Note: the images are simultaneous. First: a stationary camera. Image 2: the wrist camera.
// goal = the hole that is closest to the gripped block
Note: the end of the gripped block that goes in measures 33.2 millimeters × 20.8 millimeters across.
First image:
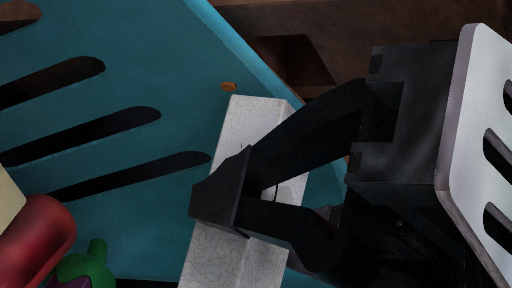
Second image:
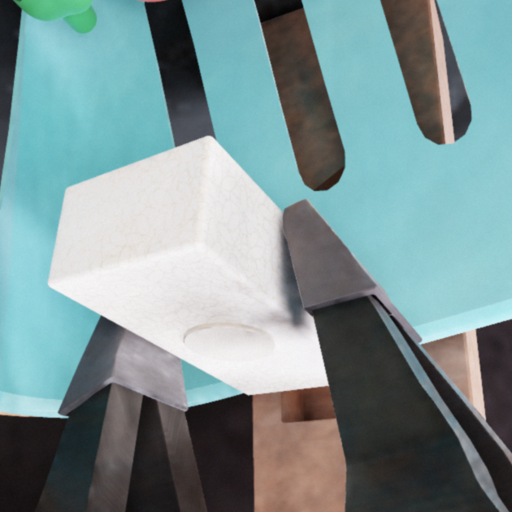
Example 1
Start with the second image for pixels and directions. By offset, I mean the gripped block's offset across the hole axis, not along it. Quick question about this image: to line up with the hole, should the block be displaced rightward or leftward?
It should be displaced rightward.
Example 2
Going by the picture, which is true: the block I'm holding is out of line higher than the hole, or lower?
higher
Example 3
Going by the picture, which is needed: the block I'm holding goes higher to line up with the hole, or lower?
lower
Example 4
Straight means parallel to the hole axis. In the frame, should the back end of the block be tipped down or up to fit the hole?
down
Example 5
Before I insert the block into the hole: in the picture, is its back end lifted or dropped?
Lifted
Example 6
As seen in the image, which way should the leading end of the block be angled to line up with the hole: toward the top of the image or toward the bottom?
top
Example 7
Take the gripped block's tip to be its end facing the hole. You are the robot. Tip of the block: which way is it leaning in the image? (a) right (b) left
a
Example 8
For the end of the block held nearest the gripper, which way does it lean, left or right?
left
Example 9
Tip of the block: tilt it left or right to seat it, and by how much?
Left by 7°
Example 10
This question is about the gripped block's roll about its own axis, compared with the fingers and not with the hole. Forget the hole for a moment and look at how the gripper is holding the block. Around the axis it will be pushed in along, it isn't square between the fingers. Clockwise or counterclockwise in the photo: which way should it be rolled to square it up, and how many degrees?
counterclockwise, 12 degrees
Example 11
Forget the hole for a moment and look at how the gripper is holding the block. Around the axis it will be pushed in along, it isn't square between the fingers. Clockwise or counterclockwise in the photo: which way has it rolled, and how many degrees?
clockwise, 12 degrees
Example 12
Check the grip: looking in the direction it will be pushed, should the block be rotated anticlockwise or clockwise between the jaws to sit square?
It should be rotated anticlockwise between the jaws.
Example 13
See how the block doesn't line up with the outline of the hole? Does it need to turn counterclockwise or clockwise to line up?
counterclockwise
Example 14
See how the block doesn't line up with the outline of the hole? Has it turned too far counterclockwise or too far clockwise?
clockwise
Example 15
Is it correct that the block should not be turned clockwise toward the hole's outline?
Yes
